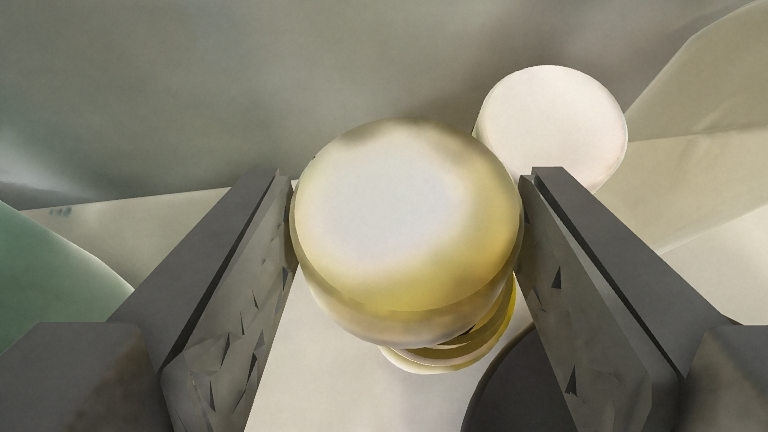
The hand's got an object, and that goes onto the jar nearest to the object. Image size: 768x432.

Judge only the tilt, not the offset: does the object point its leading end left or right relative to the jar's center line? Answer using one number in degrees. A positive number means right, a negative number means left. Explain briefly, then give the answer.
Leading end at (403, 249)
10 mm back along its center line: (405, 218)
If it were straight, that would be at (404, 229)
The difference has a component of 0.7 px right
At about 7.23 px/mm, that's 0.7 / 7.23 = 0.1 mm
Its top leans asin(0.1 / 10) = 1° that way, so its leading end points left
Answer: -1
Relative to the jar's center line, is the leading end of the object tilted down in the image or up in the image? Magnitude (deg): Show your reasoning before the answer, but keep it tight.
Leading end at (403, 249)
10 mm back along its center line: (405, 218)
If it were straight, that would be at (404, 229)
The difference has a component of 11.7 px up in the image
At about 6.85 px/mm, that's 11.7 / 6.85 = 1.7 mm
Its top leans asin(1.7 / 10) = 10° that way, so its leading end points down in the image
Answer: 10° down
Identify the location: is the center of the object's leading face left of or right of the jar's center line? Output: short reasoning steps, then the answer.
Leading end at (403, 249), jar at (443, 273)
Gap along the axis ≈ 15.3 mm
Pushed straight on, it lands at (402, 270)
Its miss has a component of 40.5 px left
Scale that way ≈ 5.28 px/mm
Offset = 40.5 / 5.28 = 7.7 mm
Answer: left
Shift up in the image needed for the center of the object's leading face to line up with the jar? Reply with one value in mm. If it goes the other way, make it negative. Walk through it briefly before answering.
Leading end at (403, 249), jar at (443, 273)
Gap along the axis ≈ 15.3 mm
Pushed straight on, it lands at (402, 270)
Its miss has a component of 3.7 px up in the image
Scale that way ≈ 5.19 px/mm
Offset = 3.7 / 5.19 = 0.7 mm
Answer: -0.7
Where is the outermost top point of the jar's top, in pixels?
(440, 208)
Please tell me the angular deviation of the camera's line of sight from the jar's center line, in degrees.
13
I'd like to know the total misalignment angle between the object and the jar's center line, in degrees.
10
